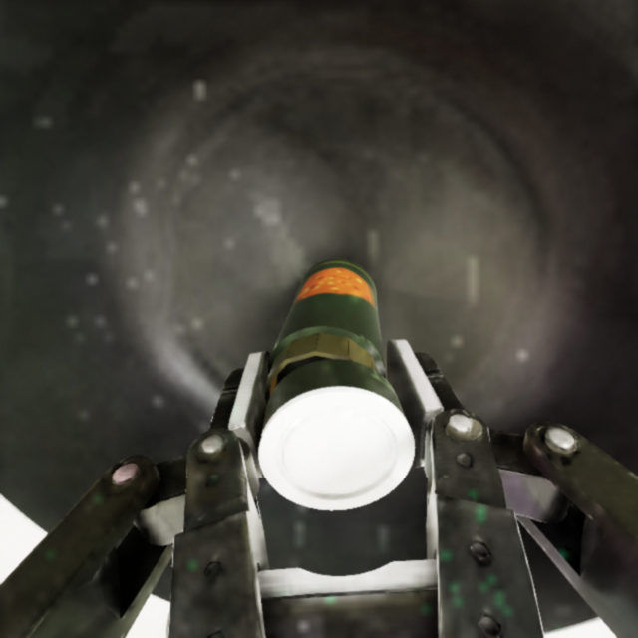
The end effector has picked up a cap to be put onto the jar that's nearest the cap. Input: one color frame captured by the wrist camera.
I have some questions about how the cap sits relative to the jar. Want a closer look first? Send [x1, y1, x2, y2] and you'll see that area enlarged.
[140, 290, 420, 570]
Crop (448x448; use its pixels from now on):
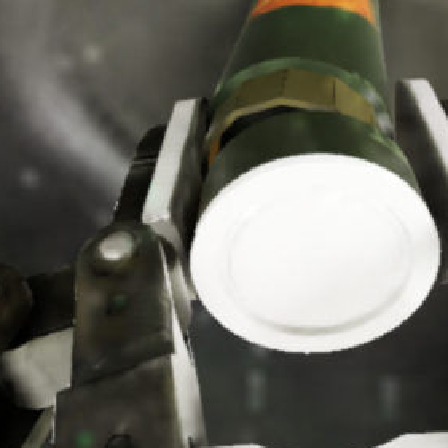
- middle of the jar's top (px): (292, 179)
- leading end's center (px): (309, 205)
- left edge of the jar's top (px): (198, 165)
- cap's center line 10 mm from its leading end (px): (313, 244)
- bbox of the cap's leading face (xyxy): [201, 110, 416, 288]
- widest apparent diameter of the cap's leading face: 215 px
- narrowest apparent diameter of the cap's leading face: 177 px
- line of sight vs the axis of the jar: 41°
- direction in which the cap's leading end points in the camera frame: [-0.03, -0.37, 0.93]
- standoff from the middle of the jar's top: 4.3 mm
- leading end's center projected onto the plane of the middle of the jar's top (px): (311, 189)

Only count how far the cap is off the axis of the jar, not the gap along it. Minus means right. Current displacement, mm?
-3.8 mm

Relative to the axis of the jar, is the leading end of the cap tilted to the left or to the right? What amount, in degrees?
8° left

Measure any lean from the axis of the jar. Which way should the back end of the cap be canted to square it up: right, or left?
It should be canted left.

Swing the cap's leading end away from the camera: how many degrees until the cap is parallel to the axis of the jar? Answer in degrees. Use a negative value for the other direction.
-6

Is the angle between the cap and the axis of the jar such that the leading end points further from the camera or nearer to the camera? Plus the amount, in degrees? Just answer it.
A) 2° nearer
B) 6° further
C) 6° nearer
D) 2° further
B

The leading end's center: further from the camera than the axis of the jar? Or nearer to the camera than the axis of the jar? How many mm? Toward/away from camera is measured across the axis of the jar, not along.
1.9 mm further
